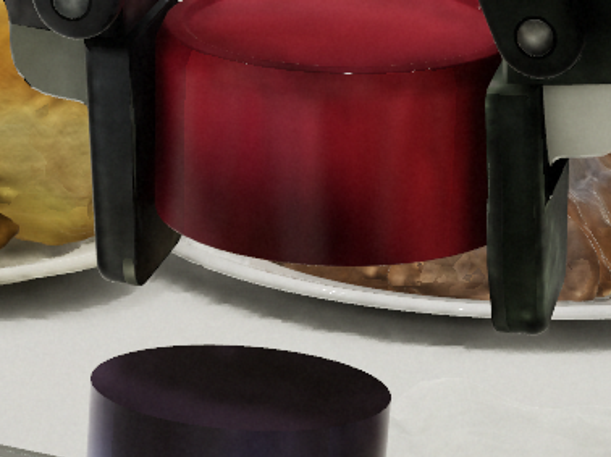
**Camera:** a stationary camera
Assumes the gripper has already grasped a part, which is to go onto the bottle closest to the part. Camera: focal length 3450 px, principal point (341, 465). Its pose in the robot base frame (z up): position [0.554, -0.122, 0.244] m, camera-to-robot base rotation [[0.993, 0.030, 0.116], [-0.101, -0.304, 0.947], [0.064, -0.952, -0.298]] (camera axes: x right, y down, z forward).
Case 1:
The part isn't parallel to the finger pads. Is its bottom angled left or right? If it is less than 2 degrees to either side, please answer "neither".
neither
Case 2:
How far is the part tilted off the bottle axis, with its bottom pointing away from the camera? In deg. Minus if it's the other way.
6
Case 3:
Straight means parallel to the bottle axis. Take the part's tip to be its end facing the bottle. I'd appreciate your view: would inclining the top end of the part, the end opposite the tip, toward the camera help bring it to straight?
No
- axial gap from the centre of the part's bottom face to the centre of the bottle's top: 22 mm
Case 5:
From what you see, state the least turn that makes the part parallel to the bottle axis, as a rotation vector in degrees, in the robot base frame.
[-6, 2, 0]
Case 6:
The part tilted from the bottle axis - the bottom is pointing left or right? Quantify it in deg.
right, 2 degrees
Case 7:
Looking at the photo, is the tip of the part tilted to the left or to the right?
To the right.
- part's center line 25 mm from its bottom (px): (344, 36)
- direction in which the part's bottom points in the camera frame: [-0.03, 0.92, 0.40]
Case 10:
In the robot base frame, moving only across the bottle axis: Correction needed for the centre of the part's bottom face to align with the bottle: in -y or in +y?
-y
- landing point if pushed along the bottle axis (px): (328, 356)
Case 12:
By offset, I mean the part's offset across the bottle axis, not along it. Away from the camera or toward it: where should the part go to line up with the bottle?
Toward it
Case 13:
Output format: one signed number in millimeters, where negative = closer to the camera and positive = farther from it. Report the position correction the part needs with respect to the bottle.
-17
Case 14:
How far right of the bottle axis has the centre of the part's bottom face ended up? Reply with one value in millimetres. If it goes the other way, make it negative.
12
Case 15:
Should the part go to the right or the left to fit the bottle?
It should go to the left.
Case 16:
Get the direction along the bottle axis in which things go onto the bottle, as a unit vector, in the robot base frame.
[0.00, 0.00, -1.00]
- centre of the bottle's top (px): (240, 384)
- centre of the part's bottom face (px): (338, 206)
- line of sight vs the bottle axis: 74 degrees
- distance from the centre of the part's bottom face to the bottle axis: 21 mm
